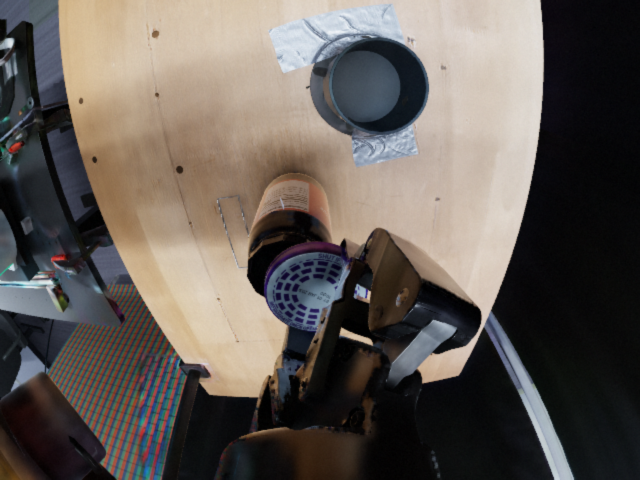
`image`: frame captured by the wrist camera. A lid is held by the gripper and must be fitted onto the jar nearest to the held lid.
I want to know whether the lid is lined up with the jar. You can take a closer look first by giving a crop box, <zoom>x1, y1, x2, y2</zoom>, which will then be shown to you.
<zoom>210, 150, 470, 410</zoom>
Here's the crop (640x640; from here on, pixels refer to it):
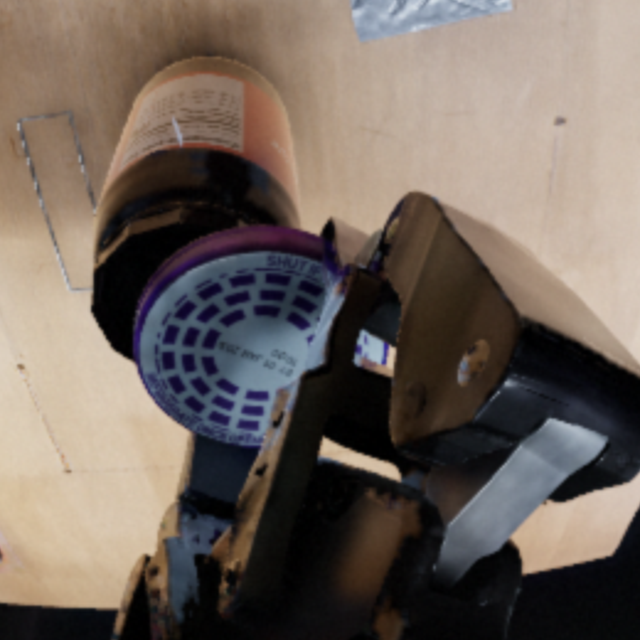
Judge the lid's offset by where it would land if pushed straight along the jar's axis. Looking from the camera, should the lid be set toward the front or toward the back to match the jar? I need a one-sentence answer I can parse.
It should be set toward the back.
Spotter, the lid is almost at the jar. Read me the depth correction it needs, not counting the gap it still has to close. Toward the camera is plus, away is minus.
-7.1 mm
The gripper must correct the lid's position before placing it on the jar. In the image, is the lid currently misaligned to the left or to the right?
To the right
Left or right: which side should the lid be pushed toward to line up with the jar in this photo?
left
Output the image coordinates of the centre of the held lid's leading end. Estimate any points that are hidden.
(260, 337)
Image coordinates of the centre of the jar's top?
(190, 310)
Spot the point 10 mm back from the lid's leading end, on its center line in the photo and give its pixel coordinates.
(261, 360)
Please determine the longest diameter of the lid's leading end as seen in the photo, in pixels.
252
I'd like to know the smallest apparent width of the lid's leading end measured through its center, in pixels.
203
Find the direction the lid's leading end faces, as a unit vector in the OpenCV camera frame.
[-0.04, -0.44, 0.90]
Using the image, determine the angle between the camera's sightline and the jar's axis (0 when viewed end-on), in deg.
40
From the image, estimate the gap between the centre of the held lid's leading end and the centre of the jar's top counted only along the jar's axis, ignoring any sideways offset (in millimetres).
18.7
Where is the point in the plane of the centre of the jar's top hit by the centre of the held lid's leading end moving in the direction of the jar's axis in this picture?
(259, 293)
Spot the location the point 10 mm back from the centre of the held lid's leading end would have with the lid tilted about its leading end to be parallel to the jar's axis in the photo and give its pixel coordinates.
(261, 363)
